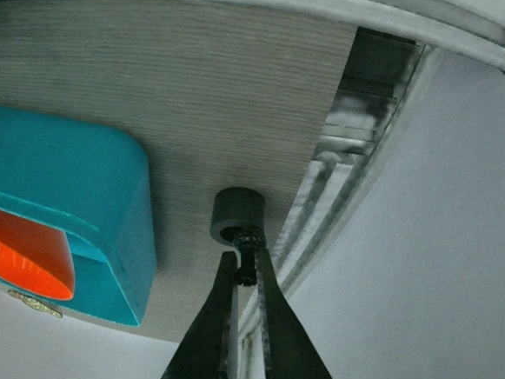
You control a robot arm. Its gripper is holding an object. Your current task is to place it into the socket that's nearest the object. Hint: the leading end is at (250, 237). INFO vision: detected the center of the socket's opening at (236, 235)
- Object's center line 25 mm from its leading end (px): (246, 278)
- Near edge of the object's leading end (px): (251, 227)
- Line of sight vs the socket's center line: 61°
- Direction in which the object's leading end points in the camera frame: [0.11, -0.61, 0.79]
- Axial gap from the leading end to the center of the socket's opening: 4.0 mm
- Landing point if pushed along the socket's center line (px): (250, 231)
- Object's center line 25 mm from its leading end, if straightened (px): (247, 280)
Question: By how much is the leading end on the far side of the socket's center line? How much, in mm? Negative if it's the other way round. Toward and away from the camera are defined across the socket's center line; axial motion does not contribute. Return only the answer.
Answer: -5.7
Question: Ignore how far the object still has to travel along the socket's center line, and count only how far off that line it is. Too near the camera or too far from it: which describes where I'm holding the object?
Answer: Too near the camera.
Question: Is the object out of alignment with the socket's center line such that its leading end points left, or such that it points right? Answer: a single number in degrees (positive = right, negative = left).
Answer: 1
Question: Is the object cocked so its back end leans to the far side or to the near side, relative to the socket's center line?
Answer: Near side
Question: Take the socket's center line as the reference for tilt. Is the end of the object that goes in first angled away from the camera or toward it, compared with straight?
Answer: away
